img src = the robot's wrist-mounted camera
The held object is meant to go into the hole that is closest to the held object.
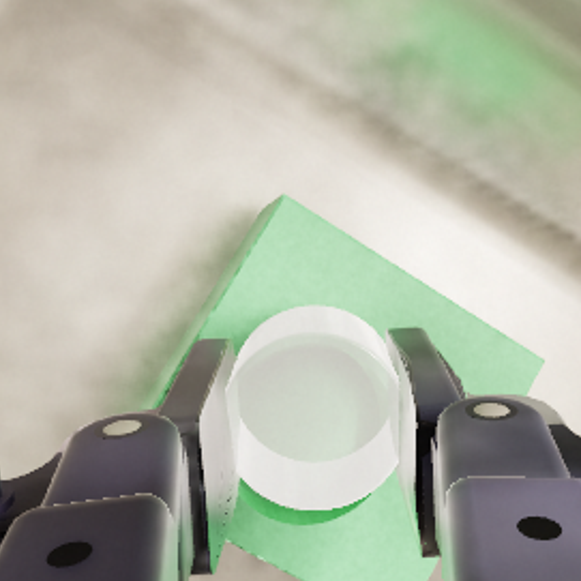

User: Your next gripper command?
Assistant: Tilt the held object's rear end 11° to the right and 11° toward the top of the picture, pivoting on its leading end. Shift the held object 9.8 mm toward the bottom of the picture. Then push it straight in.
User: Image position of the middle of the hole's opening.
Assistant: (309, 434)
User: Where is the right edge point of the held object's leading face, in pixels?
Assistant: (396, 388)
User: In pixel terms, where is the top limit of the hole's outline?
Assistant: (309, 343)
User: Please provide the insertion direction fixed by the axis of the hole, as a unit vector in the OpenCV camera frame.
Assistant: [-0.21, 0.02, 0.98]
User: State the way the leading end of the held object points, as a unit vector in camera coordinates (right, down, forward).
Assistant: [-0.01, -0.16, 0.99]
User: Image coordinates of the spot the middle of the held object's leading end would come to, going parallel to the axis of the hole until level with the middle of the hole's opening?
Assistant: (309, 381)
